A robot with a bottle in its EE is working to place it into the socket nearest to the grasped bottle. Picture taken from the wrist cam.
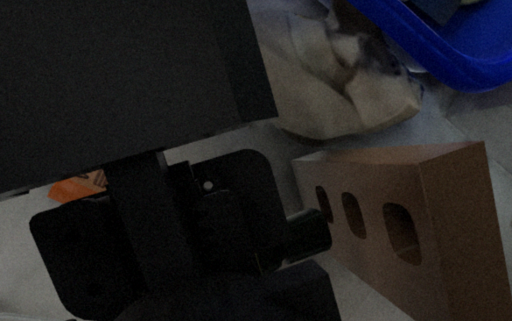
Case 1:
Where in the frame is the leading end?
(321, 227)

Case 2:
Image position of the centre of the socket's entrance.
(353, 215)

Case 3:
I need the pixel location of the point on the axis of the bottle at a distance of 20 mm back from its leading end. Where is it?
(287, 240)

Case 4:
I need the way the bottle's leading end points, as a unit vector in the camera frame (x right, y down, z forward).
[0.91, -0.31, 0.26]

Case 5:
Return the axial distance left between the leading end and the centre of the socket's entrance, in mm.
17.8

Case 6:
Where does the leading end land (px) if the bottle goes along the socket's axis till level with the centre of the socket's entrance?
(352, 216)

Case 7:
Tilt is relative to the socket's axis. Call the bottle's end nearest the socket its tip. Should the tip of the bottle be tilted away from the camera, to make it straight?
No

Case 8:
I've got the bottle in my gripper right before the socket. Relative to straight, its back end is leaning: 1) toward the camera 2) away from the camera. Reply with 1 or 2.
1
